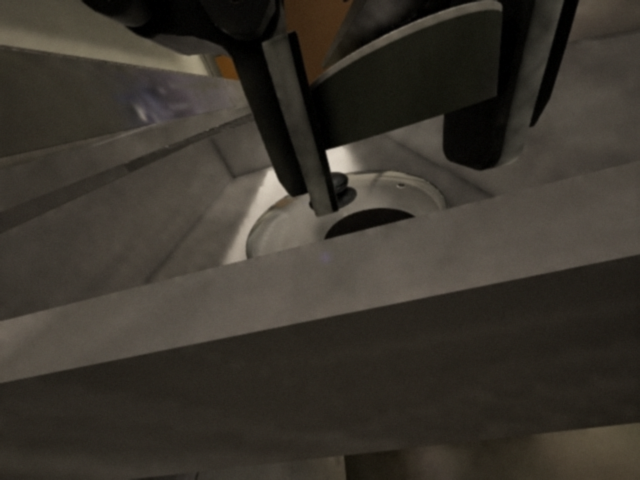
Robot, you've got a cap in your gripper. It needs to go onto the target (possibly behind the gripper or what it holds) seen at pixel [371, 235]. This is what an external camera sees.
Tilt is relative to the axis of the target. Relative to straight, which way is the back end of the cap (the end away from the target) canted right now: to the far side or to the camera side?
Far side
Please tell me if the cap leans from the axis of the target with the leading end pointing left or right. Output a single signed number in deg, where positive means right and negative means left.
4
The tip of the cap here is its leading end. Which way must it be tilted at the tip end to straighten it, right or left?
left
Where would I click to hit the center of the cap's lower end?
[393, 127]
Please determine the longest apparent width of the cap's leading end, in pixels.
185 px
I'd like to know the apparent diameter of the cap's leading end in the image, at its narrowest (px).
4 px
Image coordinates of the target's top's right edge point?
[427, 229]
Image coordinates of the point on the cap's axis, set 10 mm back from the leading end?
[388, 81]
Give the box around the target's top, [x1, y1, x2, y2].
[322, 208, 427, 273]
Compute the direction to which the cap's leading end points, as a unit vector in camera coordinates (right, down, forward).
[0.28, 0.86, 0.41]
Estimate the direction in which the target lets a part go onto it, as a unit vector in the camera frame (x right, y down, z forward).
[0.27, 0.76, 0.59]
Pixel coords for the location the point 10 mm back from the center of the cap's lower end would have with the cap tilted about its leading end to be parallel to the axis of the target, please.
[391, 80]
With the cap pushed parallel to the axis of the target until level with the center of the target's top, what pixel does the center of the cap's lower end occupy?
[398, 237]
